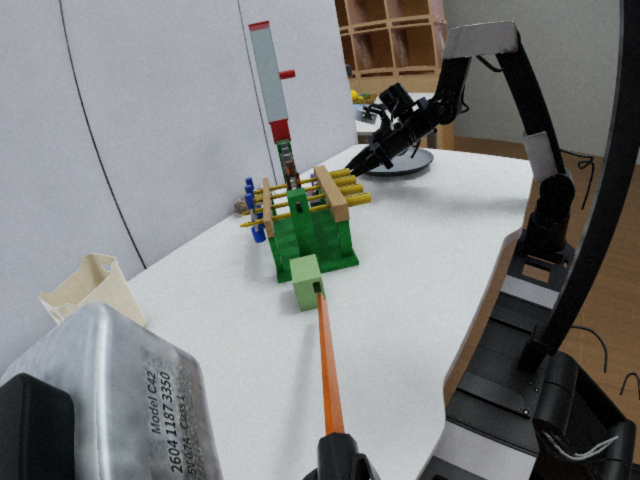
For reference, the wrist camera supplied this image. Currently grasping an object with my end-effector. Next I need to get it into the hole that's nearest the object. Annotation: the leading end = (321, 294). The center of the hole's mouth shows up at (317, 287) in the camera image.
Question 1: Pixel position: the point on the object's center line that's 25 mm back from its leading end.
(322, 301)
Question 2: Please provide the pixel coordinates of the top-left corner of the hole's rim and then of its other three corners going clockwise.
(312, 282), (319, 281), (321, 292), (314, 293)
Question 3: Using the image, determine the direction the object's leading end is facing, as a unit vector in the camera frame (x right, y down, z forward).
[-0.03, -0.16, 0.99]
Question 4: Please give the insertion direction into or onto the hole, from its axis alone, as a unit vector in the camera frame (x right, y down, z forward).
[-0.15, -0.48, 0.86]
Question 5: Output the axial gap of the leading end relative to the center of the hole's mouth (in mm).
18.6
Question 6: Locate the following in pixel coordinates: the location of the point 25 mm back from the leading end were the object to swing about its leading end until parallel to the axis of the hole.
(324, 307)
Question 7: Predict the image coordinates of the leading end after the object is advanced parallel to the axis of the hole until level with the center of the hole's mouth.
(319, 285)
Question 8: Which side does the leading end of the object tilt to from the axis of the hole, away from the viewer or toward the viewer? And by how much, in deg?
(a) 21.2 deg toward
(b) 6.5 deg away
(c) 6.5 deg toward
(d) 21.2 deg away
d
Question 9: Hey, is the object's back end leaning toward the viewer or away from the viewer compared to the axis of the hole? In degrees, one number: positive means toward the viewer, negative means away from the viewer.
+21.2
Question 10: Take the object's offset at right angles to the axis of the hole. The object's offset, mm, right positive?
3.3 mm
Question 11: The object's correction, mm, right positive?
-3.3 mm
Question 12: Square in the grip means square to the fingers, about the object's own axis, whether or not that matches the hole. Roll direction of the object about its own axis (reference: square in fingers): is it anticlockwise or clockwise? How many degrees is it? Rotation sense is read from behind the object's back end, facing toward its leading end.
Hard to tell from this view: somewhere between 5.0 deg clockwise and 22.0 deg anticlockwise. I'd look again from closer, or from another side.
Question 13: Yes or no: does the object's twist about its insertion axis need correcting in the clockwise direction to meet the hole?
Yes
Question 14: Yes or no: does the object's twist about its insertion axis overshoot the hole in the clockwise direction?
No
